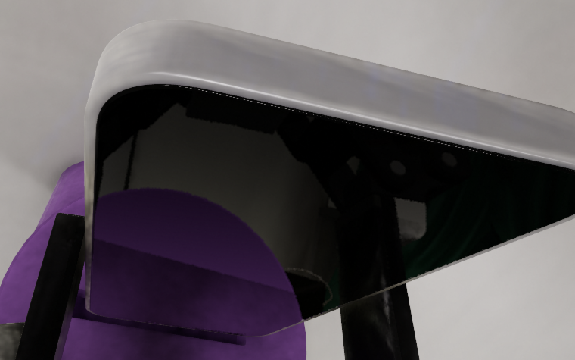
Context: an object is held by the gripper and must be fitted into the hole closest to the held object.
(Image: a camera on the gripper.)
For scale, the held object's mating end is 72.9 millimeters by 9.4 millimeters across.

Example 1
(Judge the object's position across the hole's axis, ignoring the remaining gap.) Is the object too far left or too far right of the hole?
right
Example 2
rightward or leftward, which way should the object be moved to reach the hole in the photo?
leftward
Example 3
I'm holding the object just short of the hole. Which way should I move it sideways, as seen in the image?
Left.
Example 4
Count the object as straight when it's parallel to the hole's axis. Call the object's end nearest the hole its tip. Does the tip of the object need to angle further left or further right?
Further left
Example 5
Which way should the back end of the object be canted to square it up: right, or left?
It should be canted right.
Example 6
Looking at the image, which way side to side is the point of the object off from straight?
Right
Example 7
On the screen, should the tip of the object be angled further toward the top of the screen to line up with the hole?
No
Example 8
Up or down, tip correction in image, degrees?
Down 4°
